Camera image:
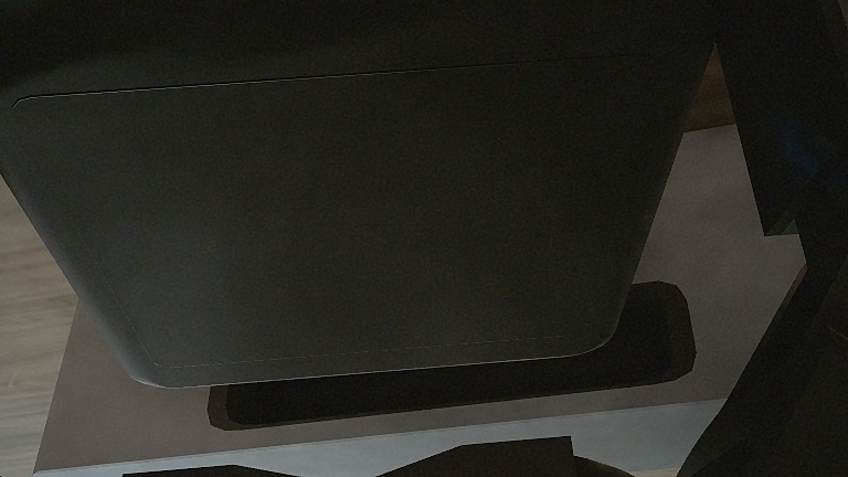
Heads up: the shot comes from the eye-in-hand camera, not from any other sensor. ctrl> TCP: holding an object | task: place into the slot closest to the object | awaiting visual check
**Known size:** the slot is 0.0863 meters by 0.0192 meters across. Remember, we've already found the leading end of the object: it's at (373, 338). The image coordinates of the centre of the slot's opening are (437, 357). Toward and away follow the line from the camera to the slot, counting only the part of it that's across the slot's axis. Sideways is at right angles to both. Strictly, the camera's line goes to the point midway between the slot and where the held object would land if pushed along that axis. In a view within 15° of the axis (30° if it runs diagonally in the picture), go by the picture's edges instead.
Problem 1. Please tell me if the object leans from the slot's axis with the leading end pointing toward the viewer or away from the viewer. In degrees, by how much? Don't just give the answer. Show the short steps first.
Leading end at (373, 338)
50 mm back along its center line: (353, 166)
If it were straight, that would be at (261, 165)
The difference has a component of 38.1 px toward the viewer
At about 5.17 px/mm, that's 38.1 / 5.17 = 7.4 mm
Its tail end leans asin(7.4 / 50) = 9° that way, so its leading end points away from the viewer
Final answer: 9° away

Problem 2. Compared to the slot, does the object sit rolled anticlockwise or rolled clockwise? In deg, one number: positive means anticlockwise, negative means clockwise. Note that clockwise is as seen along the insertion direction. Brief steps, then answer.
Across its leading end, its midline runs from (160, 355) to (582, 321)
Matched to the slot, that would run from (162, 338) to (584, 338)
So it's rolled about 5° anticlockwise
Final answer: 5

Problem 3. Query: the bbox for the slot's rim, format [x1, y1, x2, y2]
[222, 284, 677, 428]

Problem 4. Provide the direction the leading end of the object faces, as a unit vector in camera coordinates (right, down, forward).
[0.01, 0.55, 0.83]

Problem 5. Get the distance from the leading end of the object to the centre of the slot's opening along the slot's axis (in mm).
13.0

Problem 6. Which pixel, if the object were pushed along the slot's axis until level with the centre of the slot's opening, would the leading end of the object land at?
(394, 371)
